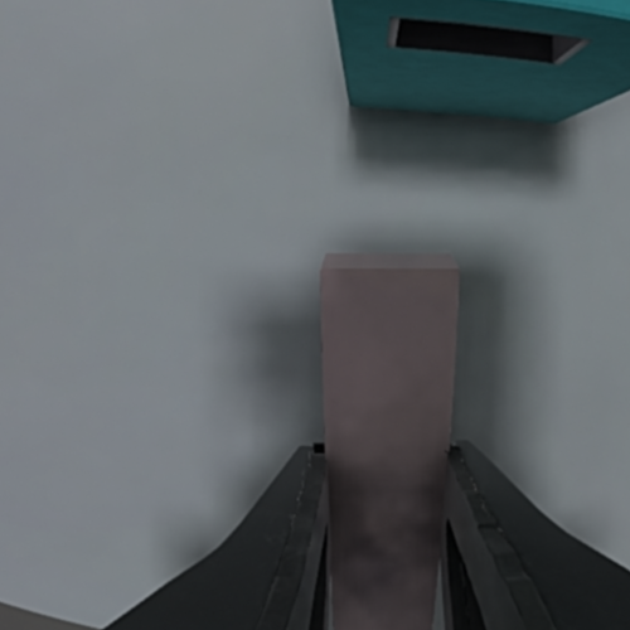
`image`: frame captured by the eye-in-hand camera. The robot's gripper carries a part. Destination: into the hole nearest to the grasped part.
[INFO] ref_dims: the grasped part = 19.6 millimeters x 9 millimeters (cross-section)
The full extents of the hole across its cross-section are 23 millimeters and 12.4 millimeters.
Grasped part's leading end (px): (389, 260)
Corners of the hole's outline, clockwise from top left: (399, 18), (583, 39), (553, 63), (394, 46)
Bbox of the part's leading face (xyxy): [319, 252, 459, 268]
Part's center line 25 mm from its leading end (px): (387, 410)
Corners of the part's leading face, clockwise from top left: (325, 252), (451, 253), (459, 268), (319, 267)
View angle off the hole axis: 72.8°
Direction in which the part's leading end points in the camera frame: [0.00, -0.98, -0.22]
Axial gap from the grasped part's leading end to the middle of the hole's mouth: 30.4 mm
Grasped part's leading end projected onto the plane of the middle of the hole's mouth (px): (402, 57)
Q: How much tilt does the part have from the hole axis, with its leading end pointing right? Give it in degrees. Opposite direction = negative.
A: -2.4
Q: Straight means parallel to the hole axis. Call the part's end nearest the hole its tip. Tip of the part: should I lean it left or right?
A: Right.
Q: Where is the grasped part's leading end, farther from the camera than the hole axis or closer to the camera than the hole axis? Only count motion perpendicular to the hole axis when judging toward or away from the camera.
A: Farther
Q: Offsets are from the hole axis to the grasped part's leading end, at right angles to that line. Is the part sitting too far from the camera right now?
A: Yes
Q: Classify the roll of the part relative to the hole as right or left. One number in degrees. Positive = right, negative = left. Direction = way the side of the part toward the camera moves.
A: -0.4
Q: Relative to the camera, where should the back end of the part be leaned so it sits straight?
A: Toward the camera
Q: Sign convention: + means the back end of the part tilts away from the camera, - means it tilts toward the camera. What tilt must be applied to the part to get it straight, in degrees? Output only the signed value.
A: -9.5
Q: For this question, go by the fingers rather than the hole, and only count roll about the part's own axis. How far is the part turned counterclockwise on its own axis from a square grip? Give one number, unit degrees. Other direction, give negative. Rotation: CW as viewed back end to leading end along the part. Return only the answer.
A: 0.7
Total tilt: 9.9°
